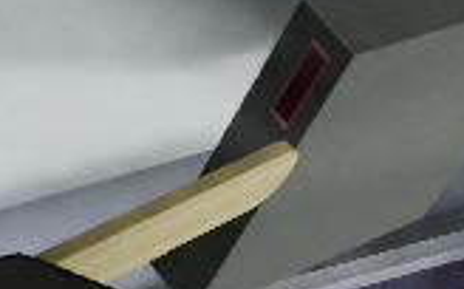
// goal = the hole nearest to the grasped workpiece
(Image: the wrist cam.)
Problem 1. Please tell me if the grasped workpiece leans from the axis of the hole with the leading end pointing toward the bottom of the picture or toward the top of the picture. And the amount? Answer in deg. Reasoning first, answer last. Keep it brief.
Leading end at (286, 165)
20 mm back along its center line: (155, 228)
If it were straight, that would be at (145, 216)
The difference has a component of 14.9 px toward the bottom of the picture
At about 10.26 px/mm, that's 14.9 / 10.26 = 1.5 mm
Its back end leans asin(1.5 / 20) = 4° that way, so its leading end points toward the top of the picture
Answer: Up, 4 deg
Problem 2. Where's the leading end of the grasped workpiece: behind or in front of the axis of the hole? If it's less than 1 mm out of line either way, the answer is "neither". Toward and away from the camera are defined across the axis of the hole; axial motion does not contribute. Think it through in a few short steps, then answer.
Leading end at (286, 165), hole at (299, 85)
Gap along the axis ≈ 8.1 mm
Pushed straight in, it lands at (336, 147)
Its miss has a component of 15.7 px toward the viewer
Scale that way ≈ 6.3 px/mm
Offset = 15.7 / 6.3 = 2.5 mm
Answer: In front
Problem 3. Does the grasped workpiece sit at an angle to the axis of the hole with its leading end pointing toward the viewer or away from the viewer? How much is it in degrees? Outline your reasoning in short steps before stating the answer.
Leading end at (286, 165)
20 mm back along its center line: (155, 228)
If it were straight, that would be at (145, 216)
The difference has a component of 5.1 px toward the viewer
At about 6.29 px/mm, that's 5.1 / 6.29 = 0.8 mm
Its back end leans asin(0.8 / 20) = 2° that way, so its leading end points away from the viewer
Answer: Away, 2 deg
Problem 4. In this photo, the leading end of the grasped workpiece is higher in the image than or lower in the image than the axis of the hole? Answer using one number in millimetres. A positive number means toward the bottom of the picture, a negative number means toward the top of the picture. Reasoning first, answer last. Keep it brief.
Leading end at (286, 165), hole at (299, 85)
Gap along the axis ≈ 8.1 mm
Pushed straight in, it lands at (336, 147)
Its miss has a component of 70.4 px toward the bottom of the picture
Scale that way ≈ 8.97 px/mm
Offset = 70.4 / 8.97 = 7.8 mm
Answer: 7.8
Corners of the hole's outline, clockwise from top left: (311, 45), (325, 61), (287, 124), (273, 108)
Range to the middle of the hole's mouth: 17.1 cm
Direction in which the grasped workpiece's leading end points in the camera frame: [0.62, -0.26, 0.74]
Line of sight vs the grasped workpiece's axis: 45 deg
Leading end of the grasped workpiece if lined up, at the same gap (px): (248, 101)
